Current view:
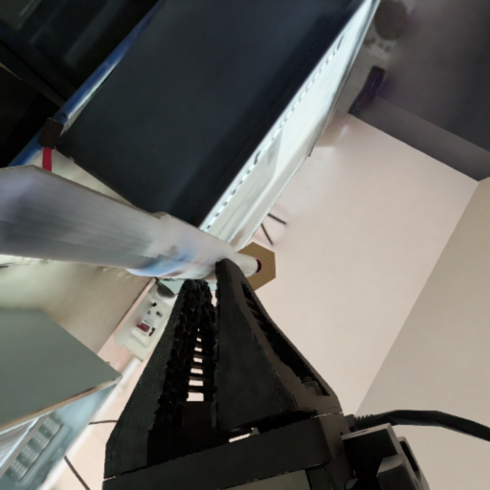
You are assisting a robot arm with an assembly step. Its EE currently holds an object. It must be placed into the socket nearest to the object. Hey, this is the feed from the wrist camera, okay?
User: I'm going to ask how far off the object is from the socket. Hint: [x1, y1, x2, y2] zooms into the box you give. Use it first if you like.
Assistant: [200, 220, 300, 320]
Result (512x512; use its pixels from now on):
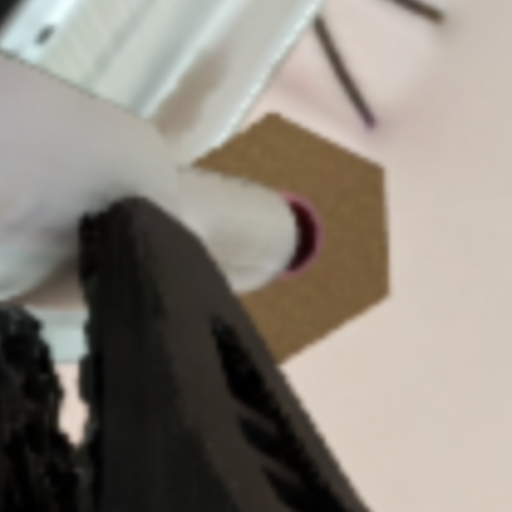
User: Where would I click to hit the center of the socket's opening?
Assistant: (277, 236)
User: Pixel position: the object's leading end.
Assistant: (242, 237)
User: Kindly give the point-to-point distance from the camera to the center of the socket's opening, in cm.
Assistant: 33.3 cm
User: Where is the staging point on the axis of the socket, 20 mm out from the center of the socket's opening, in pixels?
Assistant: (269, 235)
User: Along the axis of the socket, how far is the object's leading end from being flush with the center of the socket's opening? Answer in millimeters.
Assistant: Hard to tell from nearly end-on: about 135 to 170 mm. A look from the side would settle it.
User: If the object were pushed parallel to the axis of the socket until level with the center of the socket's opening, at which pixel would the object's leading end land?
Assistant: (306, 241)
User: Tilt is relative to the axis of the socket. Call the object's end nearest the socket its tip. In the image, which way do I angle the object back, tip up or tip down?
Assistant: Tip up
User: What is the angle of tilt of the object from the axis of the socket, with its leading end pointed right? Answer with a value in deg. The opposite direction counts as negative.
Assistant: 14
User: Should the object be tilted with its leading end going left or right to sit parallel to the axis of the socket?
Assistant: left
